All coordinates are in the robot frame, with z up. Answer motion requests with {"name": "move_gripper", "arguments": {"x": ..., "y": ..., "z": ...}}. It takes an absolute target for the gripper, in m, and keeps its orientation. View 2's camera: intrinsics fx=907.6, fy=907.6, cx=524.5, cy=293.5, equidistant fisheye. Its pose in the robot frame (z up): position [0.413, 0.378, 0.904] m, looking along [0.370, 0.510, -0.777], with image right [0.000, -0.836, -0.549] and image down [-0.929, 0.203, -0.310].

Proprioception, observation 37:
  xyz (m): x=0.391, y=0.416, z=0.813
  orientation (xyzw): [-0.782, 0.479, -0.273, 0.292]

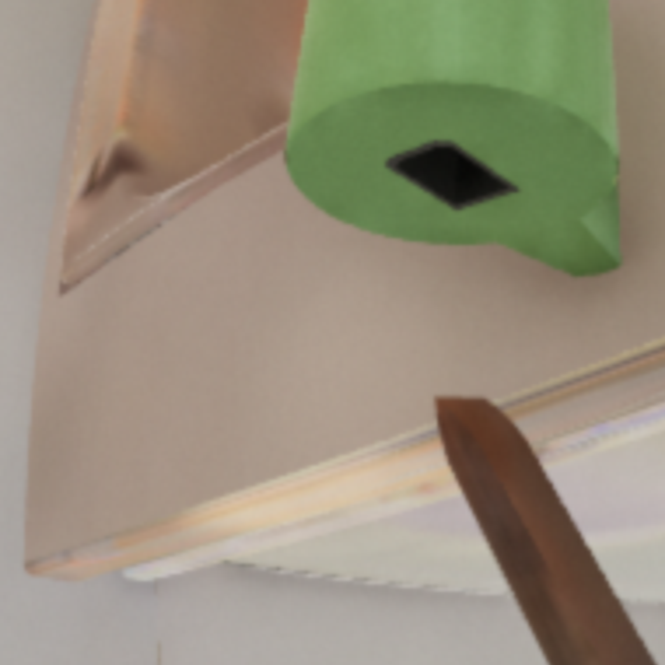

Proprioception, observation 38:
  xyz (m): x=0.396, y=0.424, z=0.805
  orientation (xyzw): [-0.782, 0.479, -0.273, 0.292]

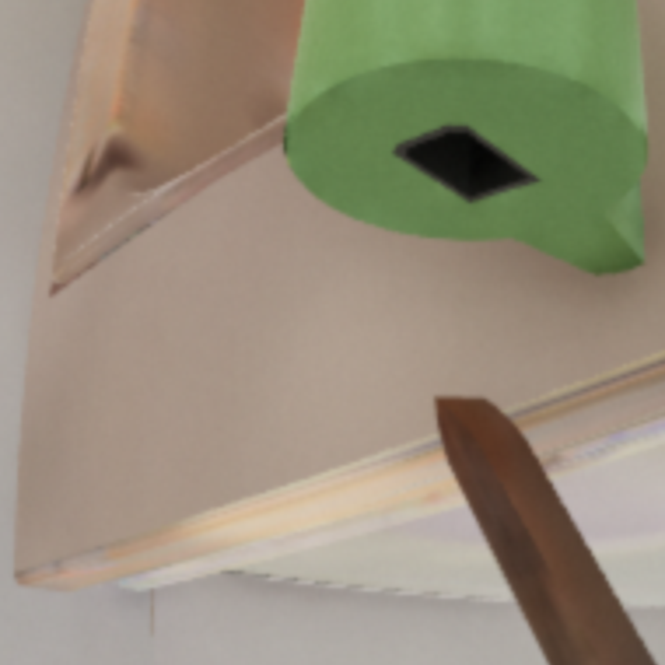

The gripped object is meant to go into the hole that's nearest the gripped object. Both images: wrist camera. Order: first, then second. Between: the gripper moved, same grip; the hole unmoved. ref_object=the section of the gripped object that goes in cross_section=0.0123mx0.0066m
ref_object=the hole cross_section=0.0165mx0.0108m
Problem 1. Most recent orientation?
[-0.782, 0.479, -0.273, 0.292]
